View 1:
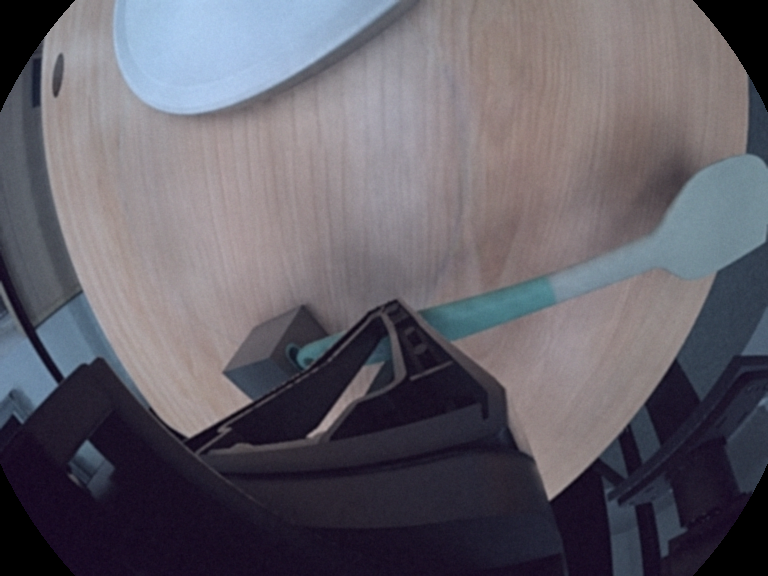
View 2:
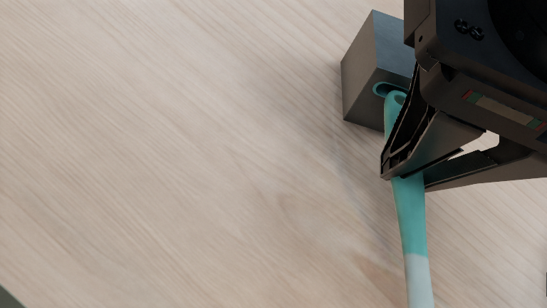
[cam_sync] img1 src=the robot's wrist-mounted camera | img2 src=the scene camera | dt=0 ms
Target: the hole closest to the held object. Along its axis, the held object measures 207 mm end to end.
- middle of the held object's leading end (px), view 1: [301, 362]
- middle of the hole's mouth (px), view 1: [302, 361]
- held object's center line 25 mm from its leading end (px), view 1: [343, 351]
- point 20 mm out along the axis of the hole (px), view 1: [333, 352]
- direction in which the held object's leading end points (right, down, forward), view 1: [-0.83, 0.32, 0.45]
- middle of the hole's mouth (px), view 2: [393, 92]
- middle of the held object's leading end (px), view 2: [397, 93]
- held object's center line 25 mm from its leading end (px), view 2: [401, 128]
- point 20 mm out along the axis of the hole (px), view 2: [396, 121]
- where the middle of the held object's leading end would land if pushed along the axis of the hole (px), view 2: [397, 90]
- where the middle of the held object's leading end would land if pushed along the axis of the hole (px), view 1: [298, 363]
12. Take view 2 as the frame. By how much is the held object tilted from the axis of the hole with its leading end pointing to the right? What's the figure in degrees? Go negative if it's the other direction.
-0.3
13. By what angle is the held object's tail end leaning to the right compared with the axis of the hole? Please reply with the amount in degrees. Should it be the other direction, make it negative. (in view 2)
0.3
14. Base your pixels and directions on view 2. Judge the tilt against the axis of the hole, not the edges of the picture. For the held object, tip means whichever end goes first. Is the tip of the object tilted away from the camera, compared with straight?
Yes
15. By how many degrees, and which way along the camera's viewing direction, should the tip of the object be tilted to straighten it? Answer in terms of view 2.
1.8° toward the camera
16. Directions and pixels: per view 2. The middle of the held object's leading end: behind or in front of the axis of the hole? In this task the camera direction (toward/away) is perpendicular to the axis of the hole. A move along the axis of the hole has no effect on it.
in front
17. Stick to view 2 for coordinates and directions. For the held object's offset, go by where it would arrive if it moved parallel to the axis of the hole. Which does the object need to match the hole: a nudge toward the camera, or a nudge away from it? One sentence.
It needs a nudge away from the camera.
